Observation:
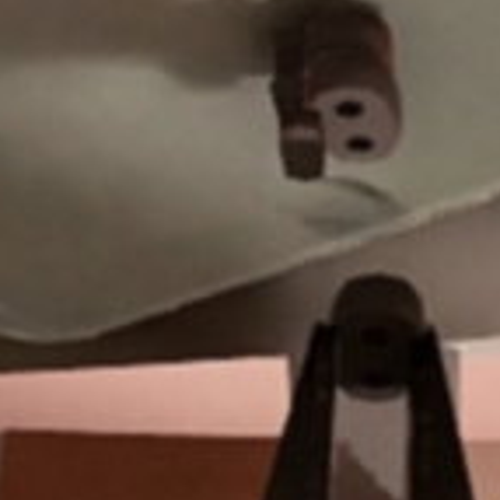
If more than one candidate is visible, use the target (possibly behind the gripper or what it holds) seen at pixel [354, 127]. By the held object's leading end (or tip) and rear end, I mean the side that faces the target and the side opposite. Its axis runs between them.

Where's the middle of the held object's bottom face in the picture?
(376, 321)
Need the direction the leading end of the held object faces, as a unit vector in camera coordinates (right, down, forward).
[0.07, -0.67, 0.74]
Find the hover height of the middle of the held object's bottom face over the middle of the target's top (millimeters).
25.2 mm
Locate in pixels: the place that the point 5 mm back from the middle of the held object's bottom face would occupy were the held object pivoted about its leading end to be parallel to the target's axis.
(376, 353)
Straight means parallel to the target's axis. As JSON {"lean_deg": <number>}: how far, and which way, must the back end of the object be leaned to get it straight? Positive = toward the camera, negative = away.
{"lean_deg": -20}
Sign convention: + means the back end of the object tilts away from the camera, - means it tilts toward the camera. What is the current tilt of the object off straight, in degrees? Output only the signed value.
-20
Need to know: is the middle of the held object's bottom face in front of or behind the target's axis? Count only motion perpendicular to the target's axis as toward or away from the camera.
behind
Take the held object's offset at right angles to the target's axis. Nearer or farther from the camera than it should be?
farther
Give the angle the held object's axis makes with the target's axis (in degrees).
20 deg
